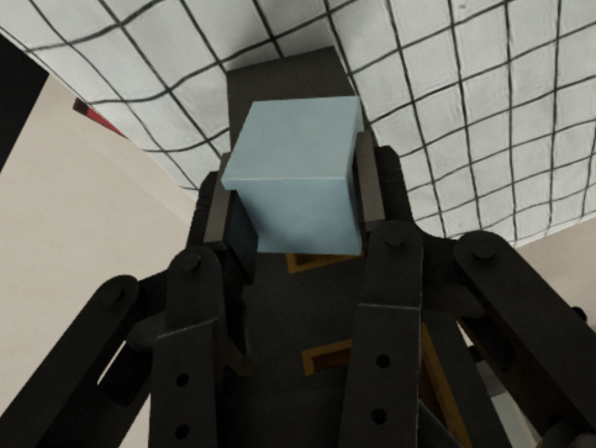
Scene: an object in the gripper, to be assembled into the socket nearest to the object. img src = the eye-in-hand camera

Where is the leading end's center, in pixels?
(316, 211)
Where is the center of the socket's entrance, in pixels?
(331, 220)
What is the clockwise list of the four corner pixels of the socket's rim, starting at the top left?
(283, 199), (362, 180), (386, 244), (295, 266)
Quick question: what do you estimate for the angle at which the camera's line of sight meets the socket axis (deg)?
40.9 degrees
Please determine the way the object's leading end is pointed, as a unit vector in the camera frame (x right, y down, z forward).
[0.17, 0.65, 0.74]
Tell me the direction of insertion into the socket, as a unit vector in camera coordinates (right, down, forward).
[0.14, 0.67, 0.73]
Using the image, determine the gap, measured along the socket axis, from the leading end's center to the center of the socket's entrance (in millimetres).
29 mm
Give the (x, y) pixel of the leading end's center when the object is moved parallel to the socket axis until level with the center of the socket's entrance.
(327, 259)
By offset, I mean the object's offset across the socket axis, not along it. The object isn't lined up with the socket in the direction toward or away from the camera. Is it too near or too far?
Too near
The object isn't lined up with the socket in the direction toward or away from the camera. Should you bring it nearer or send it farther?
Farther
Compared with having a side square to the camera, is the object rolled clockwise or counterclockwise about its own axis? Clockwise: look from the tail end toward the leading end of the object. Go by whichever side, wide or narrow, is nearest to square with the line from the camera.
Clockwise
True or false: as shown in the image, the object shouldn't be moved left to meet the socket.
True
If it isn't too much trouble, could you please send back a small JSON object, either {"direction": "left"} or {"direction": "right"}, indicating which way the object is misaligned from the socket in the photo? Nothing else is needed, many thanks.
{"direction": "left"}
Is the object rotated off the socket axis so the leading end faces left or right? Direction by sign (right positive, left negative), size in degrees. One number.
2.1
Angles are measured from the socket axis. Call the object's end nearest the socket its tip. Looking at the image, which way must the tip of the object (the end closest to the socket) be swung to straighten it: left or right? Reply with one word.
left
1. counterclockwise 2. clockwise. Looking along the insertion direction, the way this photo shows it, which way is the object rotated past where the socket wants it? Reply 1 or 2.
2
